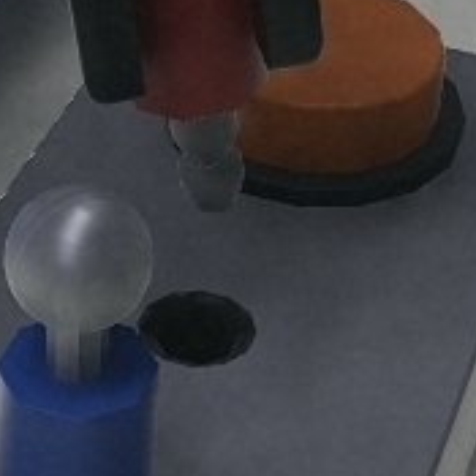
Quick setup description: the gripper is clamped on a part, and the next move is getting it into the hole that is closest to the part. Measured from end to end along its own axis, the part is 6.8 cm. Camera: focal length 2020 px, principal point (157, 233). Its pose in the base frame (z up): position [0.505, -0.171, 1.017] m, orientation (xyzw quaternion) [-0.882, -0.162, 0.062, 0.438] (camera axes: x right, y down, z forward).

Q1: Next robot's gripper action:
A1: Tilt the part's top 10° to the right, pivoting on its leading end. Shift the part 1.4 mm to the left and 1.1 mm nearer to the camera. Then push it straight in.
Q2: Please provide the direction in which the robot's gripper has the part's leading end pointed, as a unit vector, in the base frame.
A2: [0.16, 0.06, -0.99]
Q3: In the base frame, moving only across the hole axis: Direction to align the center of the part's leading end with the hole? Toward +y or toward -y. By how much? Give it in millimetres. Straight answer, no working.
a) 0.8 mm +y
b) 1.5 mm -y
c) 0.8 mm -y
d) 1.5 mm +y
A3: b
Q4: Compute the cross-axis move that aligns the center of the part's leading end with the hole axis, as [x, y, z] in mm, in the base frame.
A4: [-1.0, -1.5, 0.0]
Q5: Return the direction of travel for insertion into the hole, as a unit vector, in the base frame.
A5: [0.00, 0.00, -1.00]
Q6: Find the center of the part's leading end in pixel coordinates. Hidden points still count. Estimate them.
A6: (215, 202)
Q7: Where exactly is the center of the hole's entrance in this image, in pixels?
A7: (196, 328)
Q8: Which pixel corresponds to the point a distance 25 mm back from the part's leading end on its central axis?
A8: (190, 31)
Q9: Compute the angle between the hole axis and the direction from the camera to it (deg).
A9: 50°
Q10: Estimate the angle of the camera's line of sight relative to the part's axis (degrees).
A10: 53°
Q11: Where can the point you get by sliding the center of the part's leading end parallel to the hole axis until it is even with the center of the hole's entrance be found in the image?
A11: (208, 323)
